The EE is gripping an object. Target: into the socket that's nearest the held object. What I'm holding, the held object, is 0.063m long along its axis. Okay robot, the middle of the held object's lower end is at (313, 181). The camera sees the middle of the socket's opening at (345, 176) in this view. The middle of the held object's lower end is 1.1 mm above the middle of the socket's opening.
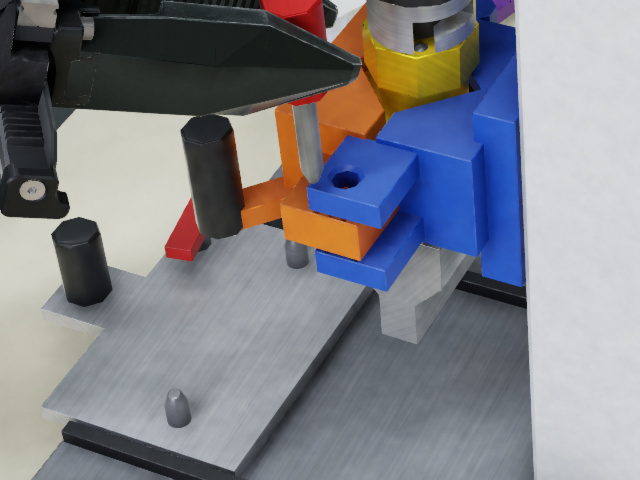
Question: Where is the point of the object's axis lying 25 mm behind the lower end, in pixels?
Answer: (304, 111)
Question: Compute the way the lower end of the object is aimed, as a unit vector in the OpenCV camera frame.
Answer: [0.09, 0.71, 0.70]
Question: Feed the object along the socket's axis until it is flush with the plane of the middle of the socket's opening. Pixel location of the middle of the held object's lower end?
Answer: (314, 184)
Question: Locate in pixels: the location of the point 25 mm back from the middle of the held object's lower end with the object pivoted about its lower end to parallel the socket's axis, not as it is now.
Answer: (304, 108)
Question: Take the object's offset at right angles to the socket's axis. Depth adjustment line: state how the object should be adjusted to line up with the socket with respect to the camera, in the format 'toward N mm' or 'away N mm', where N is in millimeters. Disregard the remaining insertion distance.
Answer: away 1.5 mm
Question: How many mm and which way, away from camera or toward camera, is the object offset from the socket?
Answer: 1.5 mm toward the camera.
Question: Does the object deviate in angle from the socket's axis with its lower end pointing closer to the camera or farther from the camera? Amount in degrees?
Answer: 3 degrees farther
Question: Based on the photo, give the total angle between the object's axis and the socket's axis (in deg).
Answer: 3
